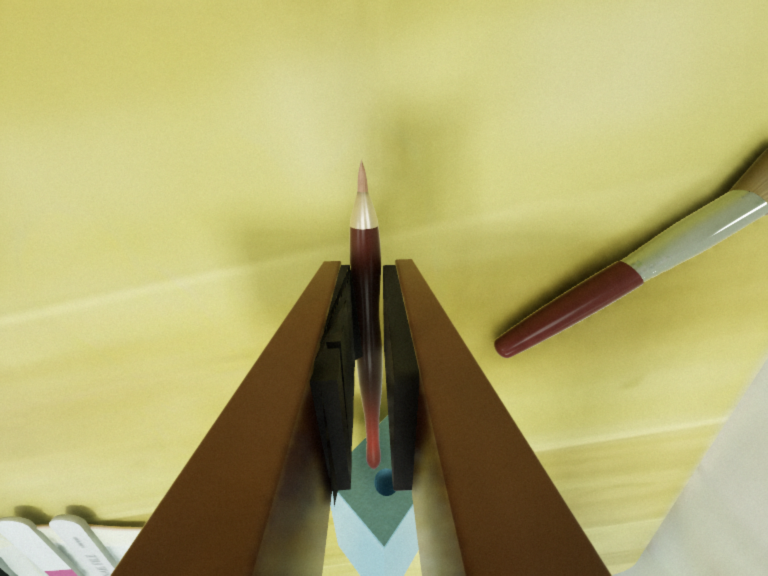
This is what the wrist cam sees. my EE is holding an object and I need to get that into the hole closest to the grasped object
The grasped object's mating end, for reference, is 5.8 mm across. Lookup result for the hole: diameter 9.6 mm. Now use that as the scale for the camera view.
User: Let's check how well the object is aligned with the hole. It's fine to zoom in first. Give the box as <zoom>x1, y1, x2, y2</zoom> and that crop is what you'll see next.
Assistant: <zoom>310, 390, 430, 510</zoom>
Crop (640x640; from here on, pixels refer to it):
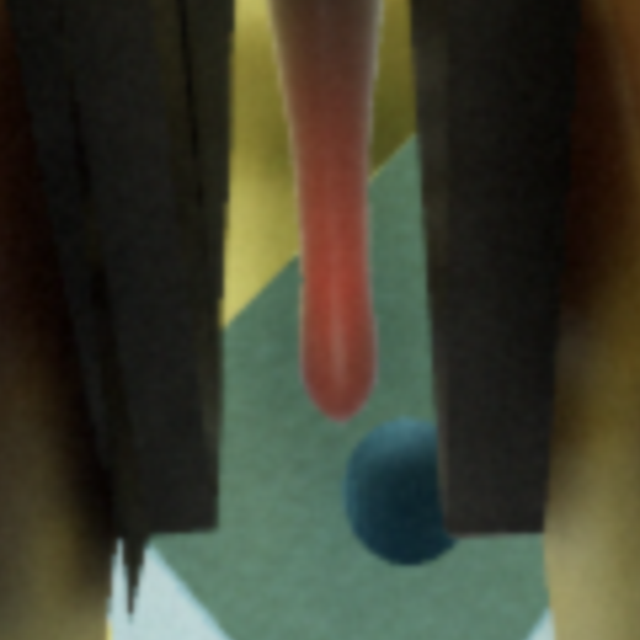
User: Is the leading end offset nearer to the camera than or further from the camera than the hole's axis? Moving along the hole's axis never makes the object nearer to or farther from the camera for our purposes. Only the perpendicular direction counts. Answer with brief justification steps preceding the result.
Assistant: Leading end at (341, 418), hole at (408, 488)
Gap along the axis ≈ 2.2 mm
Pushed straight in, it lands at (342, 435)
Its miss has a component of 55.9 px further from the camera
Scale that way ≈ 14.81 px/mm
Offset = 55.9 / 14.81 = 3.8 mm
=> Further
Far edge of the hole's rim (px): (405, 417)
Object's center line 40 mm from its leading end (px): (326, 57)
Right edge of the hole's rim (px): (474, 486)
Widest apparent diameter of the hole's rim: 147 px
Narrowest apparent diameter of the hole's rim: 131 px
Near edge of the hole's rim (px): (411, 566)
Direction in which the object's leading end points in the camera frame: [0.01, 0.88, 0.48]
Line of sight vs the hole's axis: 26°
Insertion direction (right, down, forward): [0.00, 0.89, 0.46]
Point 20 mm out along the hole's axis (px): (408, 325)
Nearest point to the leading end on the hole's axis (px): (408, 471)
